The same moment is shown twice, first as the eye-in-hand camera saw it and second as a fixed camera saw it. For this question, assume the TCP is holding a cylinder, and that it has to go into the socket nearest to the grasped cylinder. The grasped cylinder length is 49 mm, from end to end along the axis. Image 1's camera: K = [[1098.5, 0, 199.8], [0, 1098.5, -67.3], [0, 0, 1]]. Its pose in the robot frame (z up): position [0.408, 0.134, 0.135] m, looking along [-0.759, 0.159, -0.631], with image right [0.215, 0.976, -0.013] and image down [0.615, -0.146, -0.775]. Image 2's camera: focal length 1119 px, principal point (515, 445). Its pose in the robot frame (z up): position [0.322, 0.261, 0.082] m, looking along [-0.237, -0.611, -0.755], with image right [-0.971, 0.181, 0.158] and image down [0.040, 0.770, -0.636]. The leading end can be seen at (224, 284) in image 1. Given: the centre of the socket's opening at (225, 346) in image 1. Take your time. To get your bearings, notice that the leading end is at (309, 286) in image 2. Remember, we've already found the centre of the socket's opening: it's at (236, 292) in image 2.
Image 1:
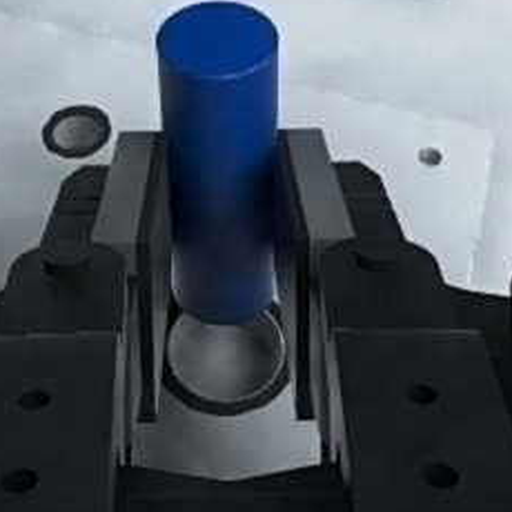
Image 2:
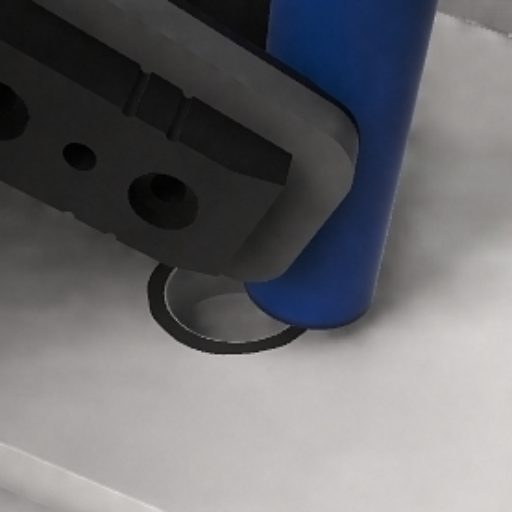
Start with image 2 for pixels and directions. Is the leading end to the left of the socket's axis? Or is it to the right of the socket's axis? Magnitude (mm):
Right, 9 mm
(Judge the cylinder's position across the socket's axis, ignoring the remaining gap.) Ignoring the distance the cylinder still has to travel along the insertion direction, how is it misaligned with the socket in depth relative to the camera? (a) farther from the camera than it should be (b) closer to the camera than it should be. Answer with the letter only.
b
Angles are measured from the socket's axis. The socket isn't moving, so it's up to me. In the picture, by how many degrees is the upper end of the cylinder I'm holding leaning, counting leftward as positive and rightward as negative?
-5.6°
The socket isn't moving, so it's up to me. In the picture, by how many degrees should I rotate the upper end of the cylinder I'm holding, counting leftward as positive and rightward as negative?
5.6°
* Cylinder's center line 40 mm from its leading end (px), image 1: (218, 89)
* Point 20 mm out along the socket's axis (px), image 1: (225, 268)
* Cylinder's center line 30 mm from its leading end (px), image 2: (343, 73)
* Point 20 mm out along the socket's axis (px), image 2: (231, 158)
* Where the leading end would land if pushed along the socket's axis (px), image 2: (308, 301)
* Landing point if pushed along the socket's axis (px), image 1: (224, 293)
